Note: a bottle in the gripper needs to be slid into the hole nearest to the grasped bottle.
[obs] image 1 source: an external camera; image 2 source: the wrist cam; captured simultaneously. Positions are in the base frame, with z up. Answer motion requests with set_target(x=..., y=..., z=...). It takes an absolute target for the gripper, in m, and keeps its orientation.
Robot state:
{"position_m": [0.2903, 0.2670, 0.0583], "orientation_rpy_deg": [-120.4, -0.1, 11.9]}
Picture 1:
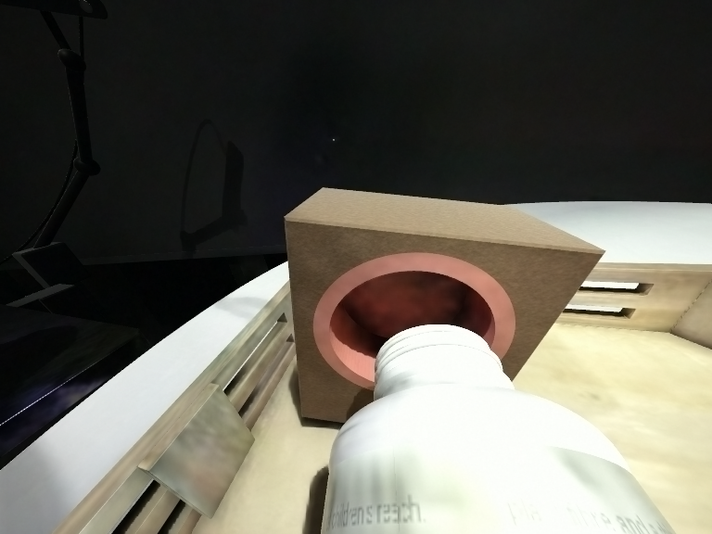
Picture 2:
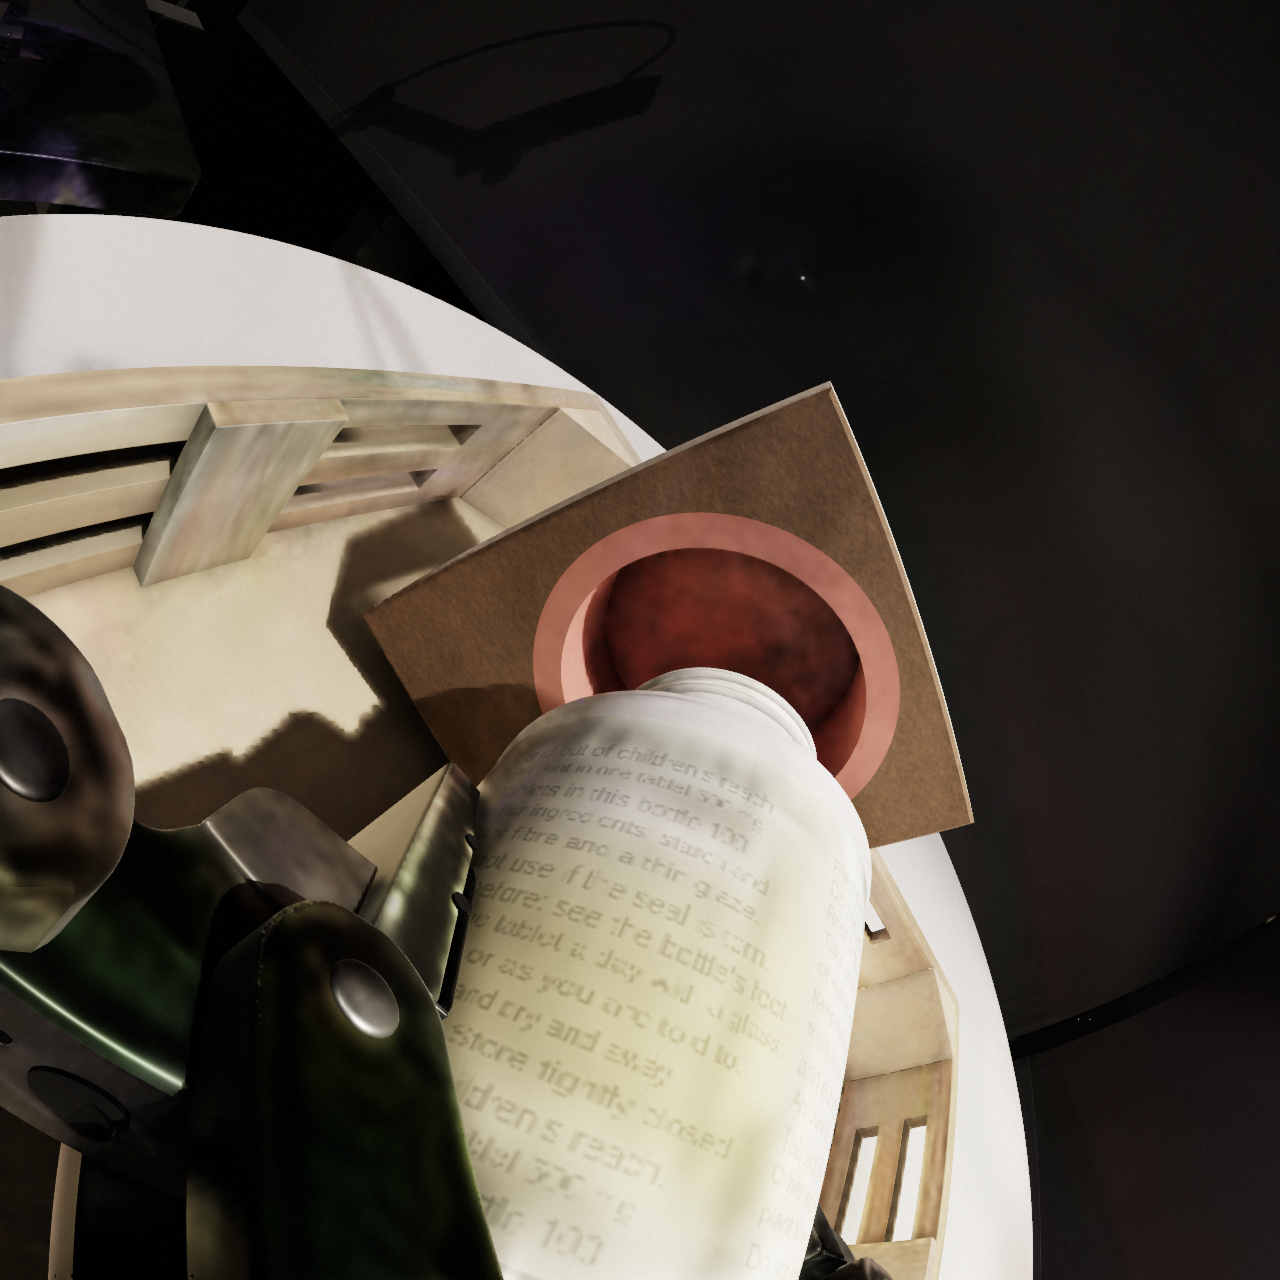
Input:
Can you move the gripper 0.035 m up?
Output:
set_target(x=0.2903, y=0.2670, z=0.0933)
